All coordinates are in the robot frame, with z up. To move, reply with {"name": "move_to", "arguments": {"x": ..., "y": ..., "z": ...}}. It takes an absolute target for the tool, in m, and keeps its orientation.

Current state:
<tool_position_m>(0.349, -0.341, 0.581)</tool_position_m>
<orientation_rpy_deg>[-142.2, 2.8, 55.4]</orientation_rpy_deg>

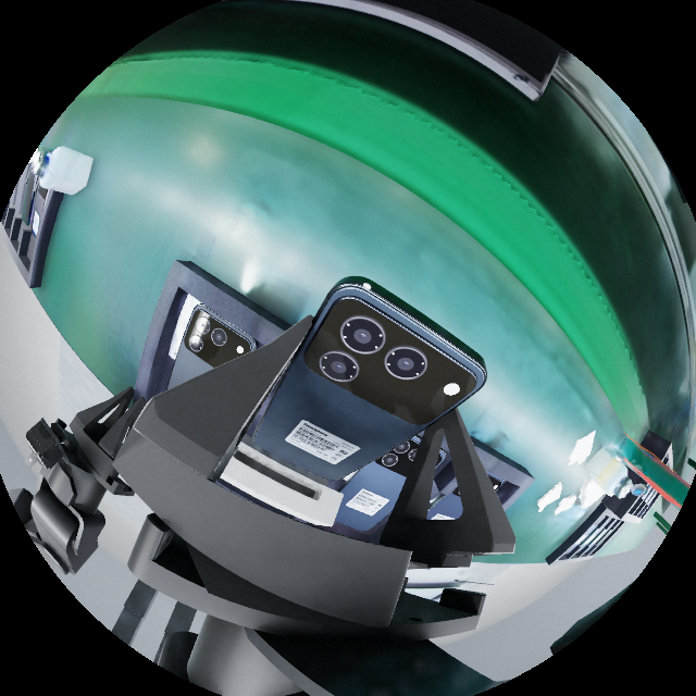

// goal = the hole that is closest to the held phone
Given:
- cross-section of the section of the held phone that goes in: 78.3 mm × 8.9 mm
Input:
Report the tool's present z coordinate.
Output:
0.581
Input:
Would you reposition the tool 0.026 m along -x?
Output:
{"name": "move_to", "arguments": {"x": 0.323, "y": -0.341, "z": 0.581}}
